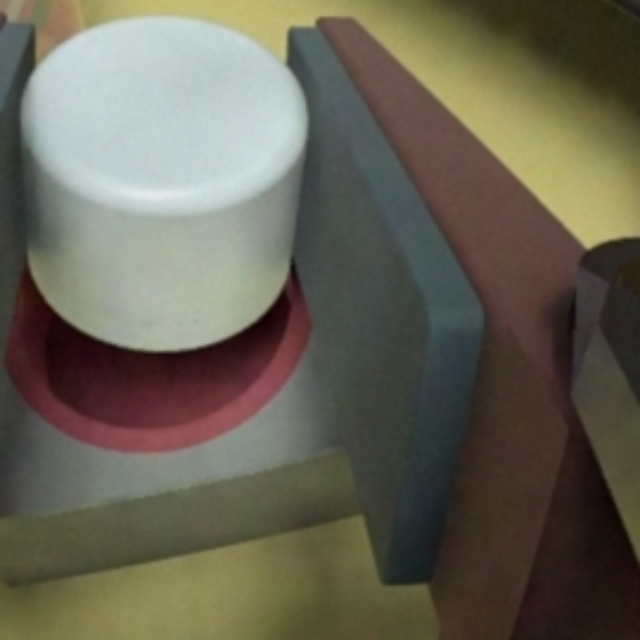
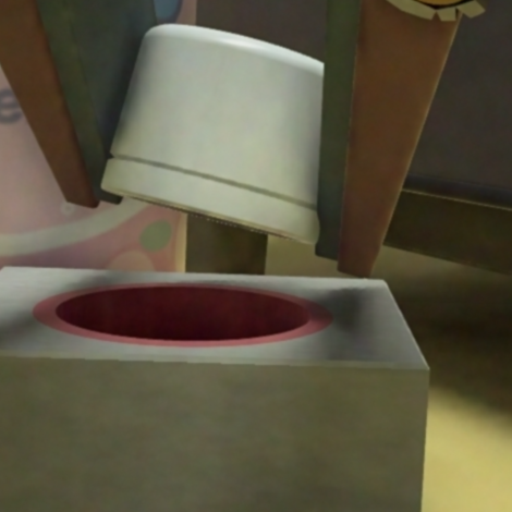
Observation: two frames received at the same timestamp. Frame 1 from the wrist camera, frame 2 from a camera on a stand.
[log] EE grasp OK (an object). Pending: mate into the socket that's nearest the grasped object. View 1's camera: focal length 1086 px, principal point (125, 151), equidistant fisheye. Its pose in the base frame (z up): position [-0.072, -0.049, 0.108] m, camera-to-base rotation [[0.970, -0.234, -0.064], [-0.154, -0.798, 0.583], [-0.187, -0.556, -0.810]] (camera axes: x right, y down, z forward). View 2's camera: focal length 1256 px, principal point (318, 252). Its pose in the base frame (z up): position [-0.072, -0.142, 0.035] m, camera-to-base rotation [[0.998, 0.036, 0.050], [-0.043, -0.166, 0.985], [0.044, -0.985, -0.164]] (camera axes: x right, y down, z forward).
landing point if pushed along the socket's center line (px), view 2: (206, 312)

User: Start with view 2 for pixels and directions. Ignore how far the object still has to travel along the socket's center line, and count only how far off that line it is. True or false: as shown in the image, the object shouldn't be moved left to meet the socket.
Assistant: False

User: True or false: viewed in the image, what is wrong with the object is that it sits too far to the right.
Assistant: True
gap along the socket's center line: 11.6 mm
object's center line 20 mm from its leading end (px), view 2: (251, 55)
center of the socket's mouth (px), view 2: (184, 311)

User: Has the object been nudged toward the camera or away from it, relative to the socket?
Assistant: Toward it

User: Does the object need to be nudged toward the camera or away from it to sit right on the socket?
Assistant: Away from it

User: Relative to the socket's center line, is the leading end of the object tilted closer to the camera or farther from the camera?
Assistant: closer
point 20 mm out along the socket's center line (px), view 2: (189, 145)
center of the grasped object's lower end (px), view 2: (209, 217)
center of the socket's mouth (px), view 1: (152, 298)
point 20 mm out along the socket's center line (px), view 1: (117, 204)
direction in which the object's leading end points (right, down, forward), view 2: [-0.25, 0.97, -0.02]
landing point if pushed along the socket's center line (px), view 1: (176, 296)
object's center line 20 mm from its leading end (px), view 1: (165, 95)
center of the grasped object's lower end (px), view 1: (159, 245)
